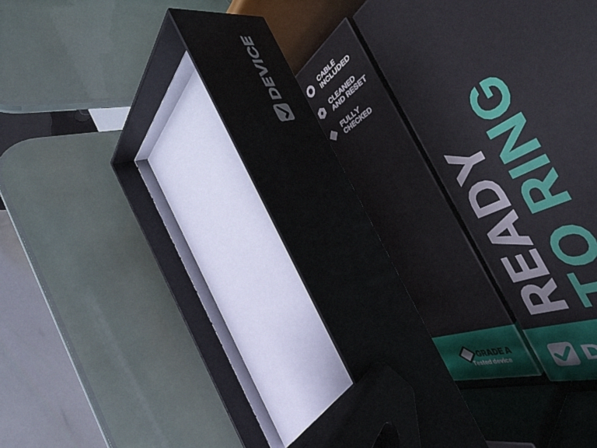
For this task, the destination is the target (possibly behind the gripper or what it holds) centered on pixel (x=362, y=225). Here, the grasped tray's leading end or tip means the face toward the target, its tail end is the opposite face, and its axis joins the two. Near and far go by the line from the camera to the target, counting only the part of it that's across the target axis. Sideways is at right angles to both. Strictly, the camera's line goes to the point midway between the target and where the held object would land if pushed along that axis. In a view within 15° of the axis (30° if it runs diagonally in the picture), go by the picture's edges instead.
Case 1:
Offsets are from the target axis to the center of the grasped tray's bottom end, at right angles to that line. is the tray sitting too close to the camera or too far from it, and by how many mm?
too close to the camera, 8.8 mm
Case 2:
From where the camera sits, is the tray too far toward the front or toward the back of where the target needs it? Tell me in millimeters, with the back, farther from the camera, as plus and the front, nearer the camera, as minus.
-8.8 mm
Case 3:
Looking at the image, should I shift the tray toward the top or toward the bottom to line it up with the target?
Shift it toward the top of the image.
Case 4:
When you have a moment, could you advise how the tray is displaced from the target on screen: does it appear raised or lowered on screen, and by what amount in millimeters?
Lowered, 12.2 mm
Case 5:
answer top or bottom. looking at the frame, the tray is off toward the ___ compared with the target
bottom
